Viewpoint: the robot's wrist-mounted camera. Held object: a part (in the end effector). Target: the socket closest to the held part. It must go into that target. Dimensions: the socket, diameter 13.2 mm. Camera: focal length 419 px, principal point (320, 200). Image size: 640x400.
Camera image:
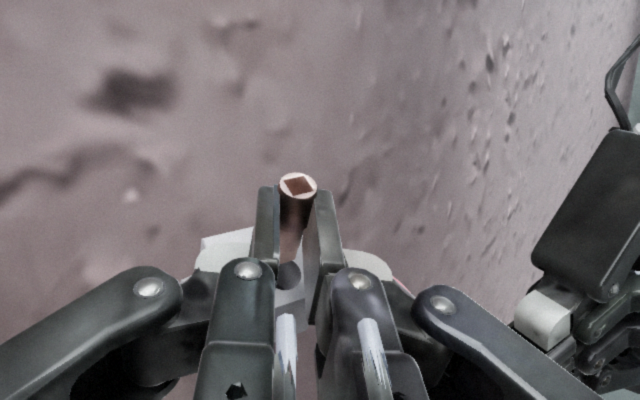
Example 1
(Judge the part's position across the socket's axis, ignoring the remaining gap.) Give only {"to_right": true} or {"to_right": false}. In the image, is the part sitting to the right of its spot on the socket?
{"to_right": false}

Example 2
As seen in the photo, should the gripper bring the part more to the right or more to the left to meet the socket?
It should bring it more to the right.

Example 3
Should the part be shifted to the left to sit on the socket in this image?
No

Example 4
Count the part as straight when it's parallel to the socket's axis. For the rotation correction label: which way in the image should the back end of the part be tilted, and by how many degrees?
Right, 6°

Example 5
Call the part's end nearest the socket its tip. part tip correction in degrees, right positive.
-6

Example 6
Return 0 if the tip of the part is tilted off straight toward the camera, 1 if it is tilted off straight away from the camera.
0

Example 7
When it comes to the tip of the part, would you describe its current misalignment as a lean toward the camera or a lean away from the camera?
Toward

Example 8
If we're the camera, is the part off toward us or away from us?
away from us

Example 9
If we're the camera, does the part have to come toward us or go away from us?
toward us

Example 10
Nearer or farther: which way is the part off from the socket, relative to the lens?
Farther
